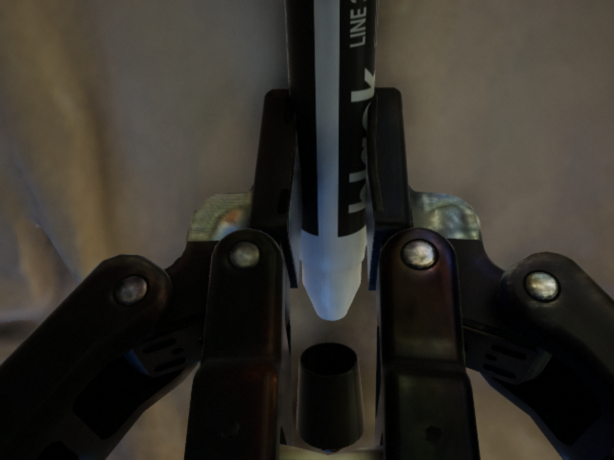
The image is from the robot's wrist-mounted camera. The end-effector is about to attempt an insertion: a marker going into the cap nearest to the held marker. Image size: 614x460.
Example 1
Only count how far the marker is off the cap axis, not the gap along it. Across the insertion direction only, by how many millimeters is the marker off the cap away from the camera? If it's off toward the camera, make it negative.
-0.7 mm

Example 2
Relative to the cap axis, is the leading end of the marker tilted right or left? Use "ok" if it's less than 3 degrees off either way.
ok

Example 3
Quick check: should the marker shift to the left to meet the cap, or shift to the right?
It should shift to the left.

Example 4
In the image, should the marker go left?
Yes

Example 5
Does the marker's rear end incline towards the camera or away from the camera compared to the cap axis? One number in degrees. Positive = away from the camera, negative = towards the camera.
-10

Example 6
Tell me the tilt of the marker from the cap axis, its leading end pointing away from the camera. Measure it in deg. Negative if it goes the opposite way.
10

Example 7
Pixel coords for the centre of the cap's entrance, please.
[328, 358]

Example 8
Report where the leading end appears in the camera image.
[331, 310]

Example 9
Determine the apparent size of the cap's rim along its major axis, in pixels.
55

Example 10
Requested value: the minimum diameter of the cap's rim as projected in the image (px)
32

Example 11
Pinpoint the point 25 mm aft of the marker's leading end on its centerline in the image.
[331, 229]

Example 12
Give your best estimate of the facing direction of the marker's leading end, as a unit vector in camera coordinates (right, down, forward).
[0.02, 0.83, 0.56]

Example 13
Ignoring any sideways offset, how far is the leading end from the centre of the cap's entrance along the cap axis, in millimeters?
15.6 mm

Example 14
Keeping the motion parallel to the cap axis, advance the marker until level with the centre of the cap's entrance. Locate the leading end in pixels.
[332, 360]
